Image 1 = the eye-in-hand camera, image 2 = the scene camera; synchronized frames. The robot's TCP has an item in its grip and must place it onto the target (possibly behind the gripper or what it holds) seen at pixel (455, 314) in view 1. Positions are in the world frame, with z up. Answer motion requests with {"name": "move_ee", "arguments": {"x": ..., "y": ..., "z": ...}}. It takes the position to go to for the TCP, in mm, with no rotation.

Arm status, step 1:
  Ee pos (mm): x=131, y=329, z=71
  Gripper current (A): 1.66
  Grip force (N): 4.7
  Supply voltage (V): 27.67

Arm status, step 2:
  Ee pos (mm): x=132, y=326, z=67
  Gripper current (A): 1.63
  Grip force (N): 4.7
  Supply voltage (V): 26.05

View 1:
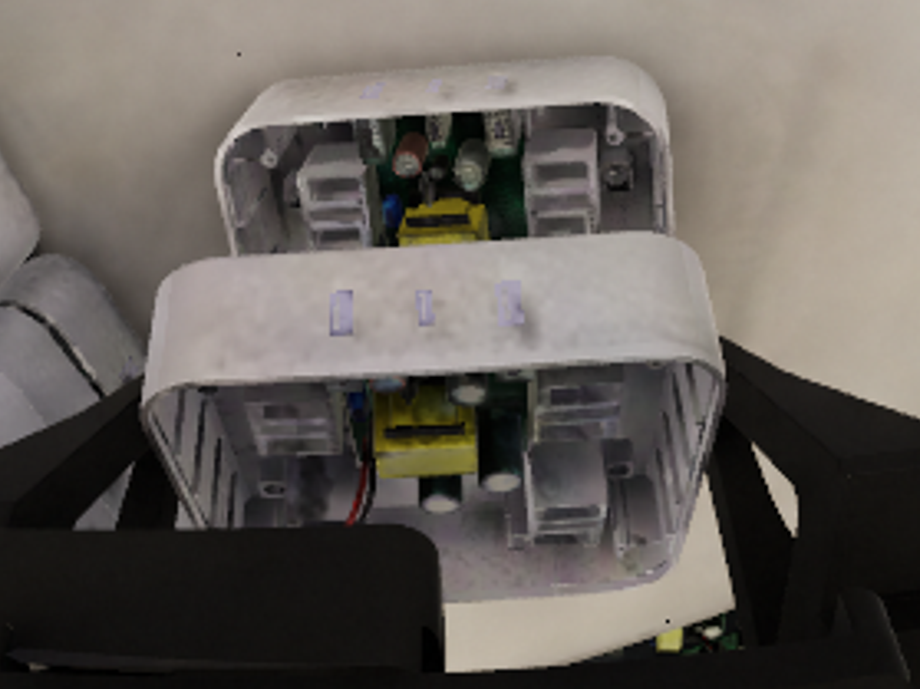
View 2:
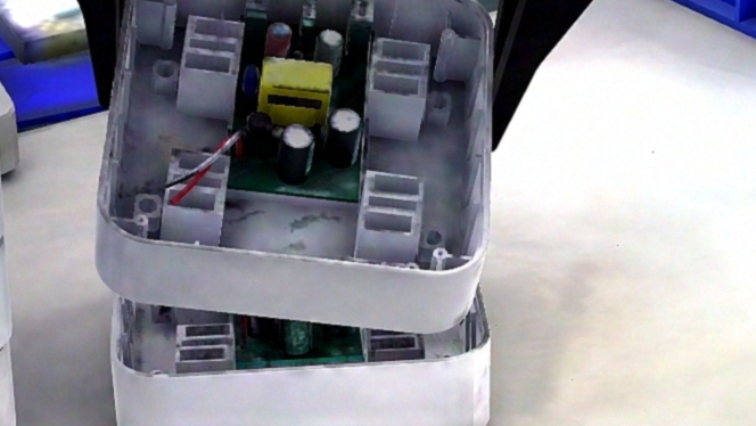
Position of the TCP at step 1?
x=131, y=329, z=71
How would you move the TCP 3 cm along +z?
{"name": "move_ee", "arguments": {"x": 132, "y": 326, "z": 97}}
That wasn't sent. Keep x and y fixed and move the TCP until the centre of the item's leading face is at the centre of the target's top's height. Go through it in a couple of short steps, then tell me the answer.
Now at x=132, y=326, z=67
Move by x=0, y=0, z=-30
x: 132 + 0 = 132
y: 326 + 0 = 326
z: 67 - 30 = 37
Answer: {"name": "move_ee", "arguments": {"x": 132, "y": 326, "z": 37}}
